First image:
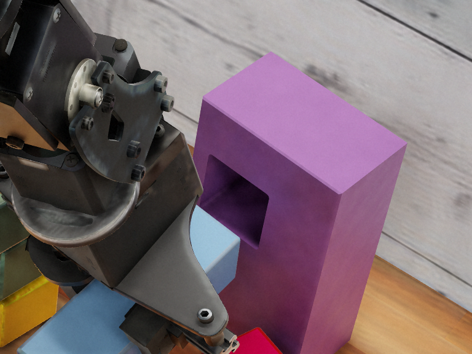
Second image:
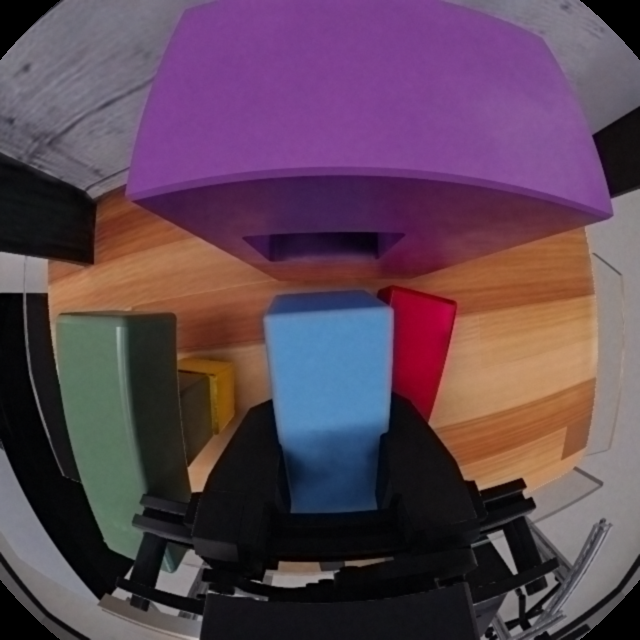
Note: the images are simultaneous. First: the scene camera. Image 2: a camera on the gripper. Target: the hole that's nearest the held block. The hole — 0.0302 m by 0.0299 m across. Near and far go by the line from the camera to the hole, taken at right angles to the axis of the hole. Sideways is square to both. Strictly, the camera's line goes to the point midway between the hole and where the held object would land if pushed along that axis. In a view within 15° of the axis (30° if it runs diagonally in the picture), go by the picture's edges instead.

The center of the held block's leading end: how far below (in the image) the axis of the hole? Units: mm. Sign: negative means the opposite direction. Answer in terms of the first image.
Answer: 4.9
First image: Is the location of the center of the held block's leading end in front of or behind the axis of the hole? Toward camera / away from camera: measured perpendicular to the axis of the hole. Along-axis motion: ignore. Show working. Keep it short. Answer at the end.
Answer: The first image: leading end at (210, 235), hole at (233, 202)
The second image: leading end at (323, 299), hole at (323, 249)
Let g be the gap along the axis, d the offset away from the first image's camera, and s the offset downward in the first image
s ≈ 4.9 mm
In the first image it looks 14.5 mm out along the axis: 0.81 g + 0.59 d = 14.5
In the second image it looks 12.9 mm out along the axis: 0.98 g + 0.18 d + 0.1 s = 12.9
Solving: g = 10.9 mm, d = 9.6 mm
=> behind
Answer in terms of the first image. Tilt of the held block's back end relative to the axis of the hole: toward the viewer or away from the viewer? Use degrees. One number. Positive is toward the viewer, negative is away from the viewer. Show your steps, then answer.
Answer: Leading end at (210, 235)
50 mm back along its center line: (120, 321)
If it were straight, that would be at (118, 303)
The difference has a component of 11.5 px away from the viewer
At about 1.43 px/mm, that's 11.5 / 1.43 = 8.0 mm
Its back end leans asin(8.0 / 50) = 9° that way, so its leading end points toward the viewer
=> -9
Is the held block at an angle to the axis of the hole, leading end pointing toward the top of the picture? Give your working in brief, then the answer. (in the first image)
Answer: Leading end at (210, 235)
50 mm back along its center line: (120, 321)
If it were straight, that would be at (118, 303)
The difference has a component of 16.6 px toward the bottom of the picture
At about 2.76 px/mm, that's 16.6 / 2.76 = 6.0 mm
Its back end leans asin(6.0 / 50) = 7° that way, so its leading end points toward the top of the picture
=> yes
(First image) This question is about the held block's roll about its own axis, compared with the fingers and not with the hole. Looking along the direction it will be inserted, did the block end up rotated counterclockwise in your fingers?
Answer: No
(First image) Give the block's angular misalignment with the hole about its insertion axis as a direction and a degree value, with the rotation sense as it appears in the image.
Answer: clockwise 5 deg
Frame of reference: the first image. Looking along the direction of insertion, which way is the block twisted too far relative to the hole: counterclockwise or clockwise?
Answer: clockwise
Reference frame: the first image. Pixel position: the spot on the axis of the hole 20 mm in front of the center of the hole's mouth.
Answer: (198, 227)
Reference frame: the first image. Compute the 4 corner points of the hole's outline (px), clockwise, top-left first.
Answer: (208, 152), (269, 196), (257, 250), (199, 207)
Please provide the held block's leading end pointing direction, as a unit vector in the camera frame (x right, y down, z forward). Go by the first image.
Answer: [0.64, -0.61, 0.46]
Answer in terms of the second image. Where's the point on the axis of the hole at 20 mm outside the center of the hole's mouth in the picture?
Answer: (325, 338)
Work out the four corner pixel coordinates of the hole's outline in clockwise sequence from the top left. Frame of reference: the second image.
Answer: (239, 236), (407, 233), (377, 259), (270, 261)
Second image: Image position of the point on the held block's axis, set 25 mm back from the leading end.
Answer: (328, 385)
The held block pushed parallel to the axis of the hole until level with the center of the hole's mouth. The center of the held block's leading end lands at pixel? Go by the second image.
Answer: (323, 257)
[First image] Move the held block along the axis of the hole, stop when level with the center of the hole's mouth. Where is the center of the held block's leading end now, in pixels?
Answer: (229, 221)
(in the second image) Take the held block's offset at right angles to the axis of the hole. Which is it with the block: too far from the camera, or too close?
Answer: Too far from the camera, 10.8 mm.
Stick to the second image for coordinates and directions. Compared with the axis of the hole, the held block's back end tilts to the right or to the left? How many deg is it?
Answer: 2° right
